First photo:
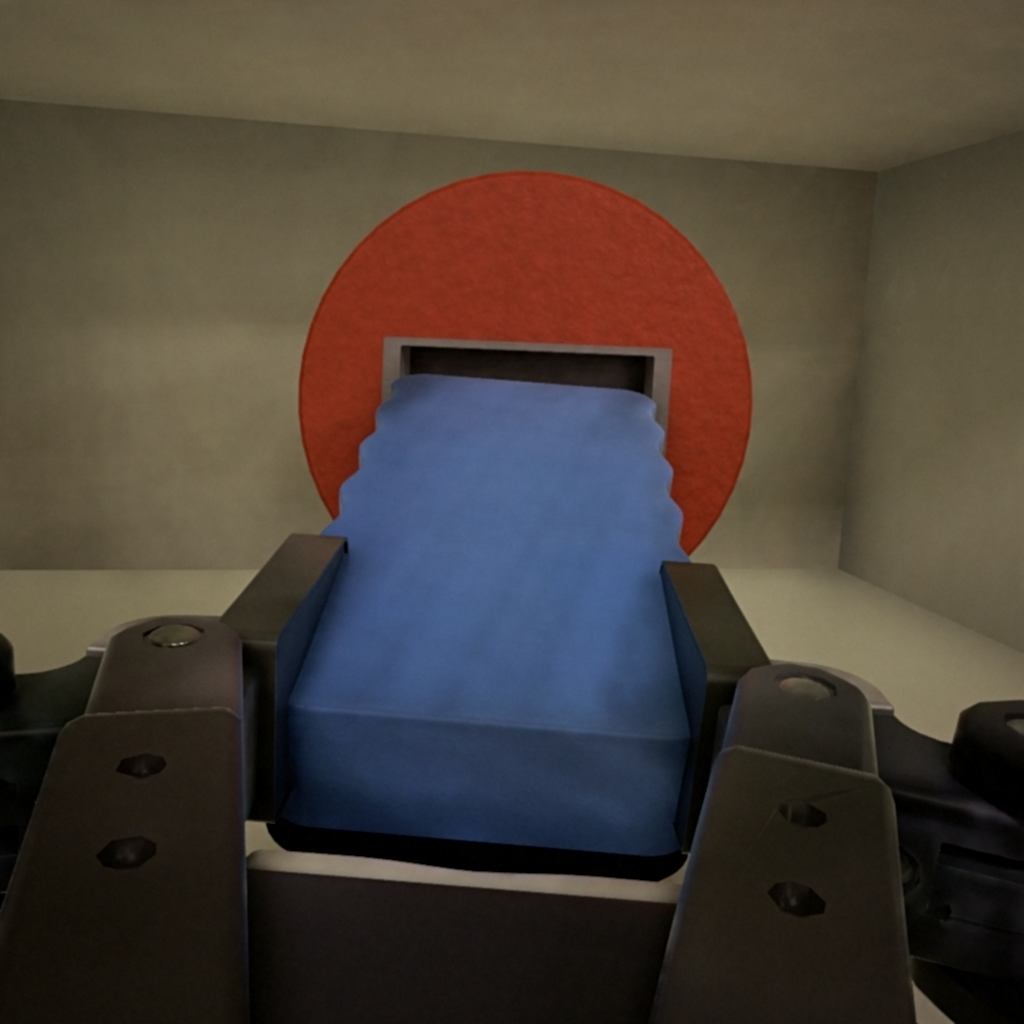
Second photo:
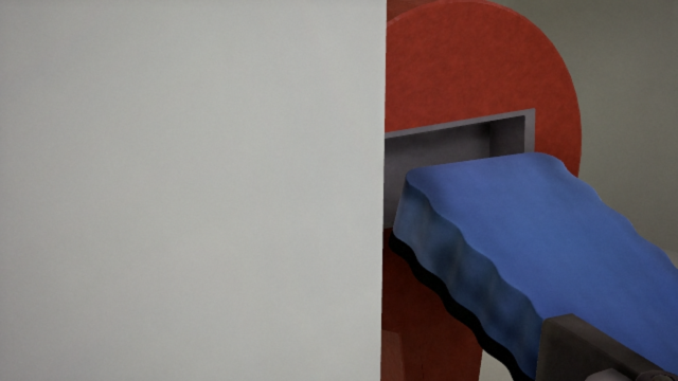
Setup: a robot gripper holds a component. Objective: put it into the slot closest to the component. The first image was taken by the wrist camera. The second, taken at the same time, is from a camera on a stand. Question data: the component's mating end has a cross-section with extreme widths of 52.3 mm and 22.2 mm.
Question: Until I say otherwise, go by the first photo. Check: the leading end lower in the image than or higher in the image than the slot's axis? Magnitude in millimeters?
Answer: 4.1 mm lower
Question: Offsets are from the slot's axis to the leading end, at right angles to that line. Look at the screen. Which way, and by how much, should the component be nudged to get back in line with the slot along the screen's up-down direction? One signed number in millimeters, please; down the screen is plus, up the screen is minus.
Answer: -4.1 mm
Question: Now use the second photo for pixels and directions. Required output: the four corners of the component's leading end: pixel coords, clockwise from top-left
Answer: x=403, y=167, x=536, y=149, x=518, y=215, x=387, y=235
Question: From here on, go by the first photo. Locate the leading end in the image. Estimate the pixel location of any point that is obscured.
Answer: x=519, y=430
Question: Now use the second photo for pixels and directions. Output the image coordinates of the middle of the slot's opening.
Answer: x=446, y=169
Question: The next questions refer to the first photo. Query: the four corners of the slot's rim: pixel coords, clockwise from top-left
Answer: x=399, y=344, x=654, y=355, x=647, y=470, x=396, y=458
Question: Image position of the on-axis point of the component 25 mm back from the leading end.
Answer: x=513, y=483
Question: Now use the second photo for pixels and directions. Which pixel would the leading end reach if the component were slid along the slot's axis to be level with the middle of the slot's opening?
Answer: x=444, y=184
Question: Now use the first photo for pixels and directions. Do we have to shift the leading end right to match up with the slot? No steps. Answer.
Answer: yes
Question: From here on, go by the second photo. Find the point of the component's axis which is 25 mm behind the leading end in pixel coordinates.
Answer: x=512, y=240
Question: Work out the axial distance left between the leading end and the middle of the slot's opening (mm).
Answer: 9.0
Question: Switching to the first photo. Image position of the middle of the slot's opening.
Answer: x=524, y=408
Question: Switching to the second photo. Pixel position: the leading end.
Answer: x=463, y=192
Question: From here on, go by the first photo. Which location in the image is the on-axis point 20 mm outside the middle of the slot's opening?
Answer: x=522, y=414
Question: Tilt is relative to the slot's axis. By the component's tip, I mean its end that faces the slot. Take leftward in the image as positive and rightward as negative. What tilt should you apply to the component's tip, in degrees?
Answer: 1.5°
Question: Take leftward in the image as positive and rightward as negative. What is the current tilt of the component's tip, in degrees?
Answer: -1.5°
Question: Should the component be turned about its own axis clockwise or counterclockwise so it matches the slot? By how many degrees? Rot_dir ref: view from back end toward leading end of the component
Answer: 1.9° counterclockwise
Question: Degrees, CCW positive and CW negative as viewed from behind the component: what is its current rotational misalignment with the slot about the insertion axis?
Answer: -1.9°
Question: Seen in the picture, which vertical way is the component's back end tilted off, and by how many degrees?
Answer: Down, 17.6°
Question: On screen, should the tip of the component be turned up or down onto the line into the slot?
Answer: down
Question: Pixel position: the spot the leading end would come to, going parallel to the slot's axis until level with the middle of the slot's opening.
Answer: x=519, y=427
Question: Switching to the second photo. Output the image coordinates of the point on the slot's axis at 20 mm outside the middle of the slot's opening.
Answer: x=488, y=186
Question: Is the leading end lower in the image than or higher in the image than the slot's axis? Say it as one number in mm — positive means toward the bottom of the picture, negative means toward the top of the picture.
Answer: 4.0
